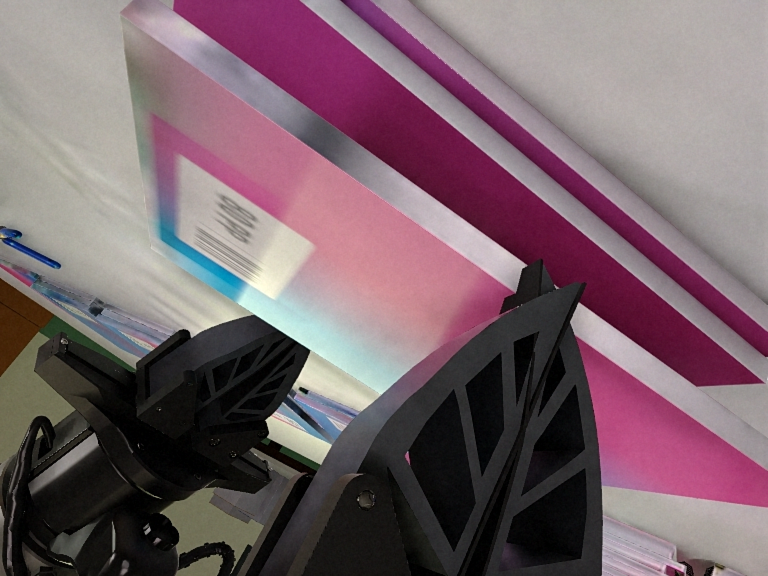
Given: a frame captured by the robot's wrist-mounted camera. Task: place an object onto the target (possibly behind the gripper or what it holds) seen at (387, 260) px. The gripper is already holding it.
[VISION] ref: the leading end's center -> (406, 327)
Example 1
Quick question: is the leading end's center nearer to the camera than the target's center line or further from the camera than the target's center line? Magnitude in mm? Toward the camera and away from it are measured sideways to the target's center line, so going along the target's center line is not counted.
Nearer, 13.8 mm

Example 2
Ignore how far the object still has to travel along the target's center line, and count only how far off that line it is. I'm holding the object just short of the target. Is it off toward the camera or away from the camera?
It's off toward the camera.

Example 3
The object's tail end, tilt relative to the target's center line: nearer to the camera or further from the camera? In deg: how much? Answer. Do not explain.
Further, 1°

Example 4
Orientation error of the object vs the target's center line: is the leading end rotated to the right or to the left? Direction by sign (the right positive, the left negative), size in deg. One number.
0

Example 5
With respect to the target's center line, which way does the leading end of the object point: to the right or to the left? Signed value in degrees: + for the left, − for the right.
0

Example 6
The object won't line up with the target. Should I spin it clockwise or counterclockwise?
Spin it 4° clockwise.

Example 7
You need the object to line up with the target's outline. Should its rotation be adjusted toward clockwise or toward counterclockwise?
It should be adjusted toward clockwise.

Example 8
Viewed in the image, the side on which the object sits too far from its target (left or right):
Right

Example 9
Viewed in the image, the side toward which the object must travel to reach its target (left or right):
Left
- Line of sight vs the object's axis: 71°
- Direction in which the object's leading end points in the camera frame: [0.47, -0.80, 0.37]
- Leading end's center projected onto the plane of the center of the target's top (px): (437, 269)
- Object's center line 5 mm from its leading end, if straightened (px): (400, 339)
